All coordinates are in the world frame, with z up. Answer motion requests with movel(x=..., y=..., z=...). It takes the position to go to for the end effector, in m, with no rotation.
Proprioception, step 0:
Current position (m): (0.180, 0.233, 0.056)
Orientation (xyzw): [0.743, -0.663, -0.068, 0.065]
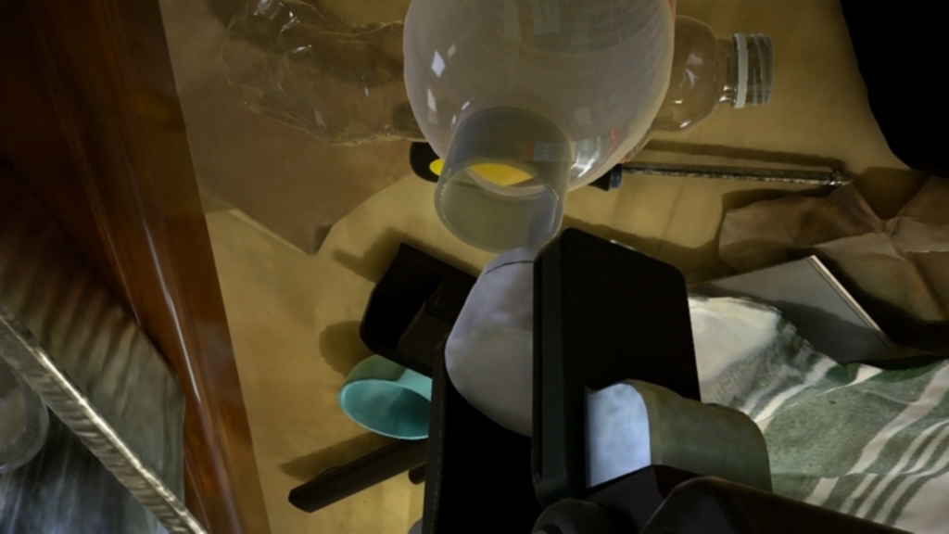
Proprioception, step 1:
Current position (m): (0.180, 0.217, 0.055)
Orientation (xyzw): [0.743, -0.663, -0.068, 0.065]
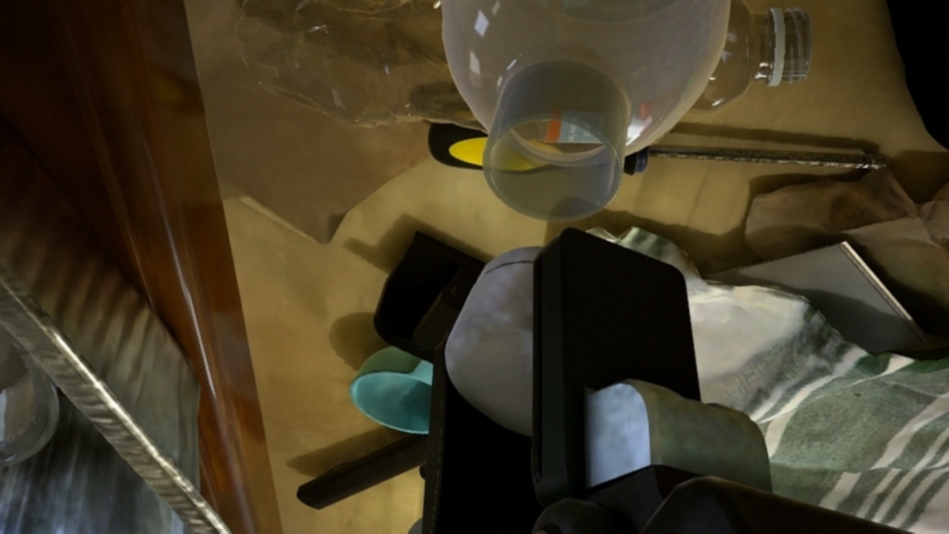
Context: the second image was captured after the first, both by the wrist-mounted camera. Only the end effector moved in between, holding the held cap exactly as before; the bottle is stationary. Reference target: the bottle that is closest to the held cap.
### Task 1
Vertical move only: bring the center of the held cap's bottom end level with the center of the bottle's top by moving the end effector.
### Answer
movel(x=0.180, y=0.217, z=0.022)

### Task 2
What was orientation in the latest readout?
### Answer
[0.743, -0.663, -0.068, 0.065]
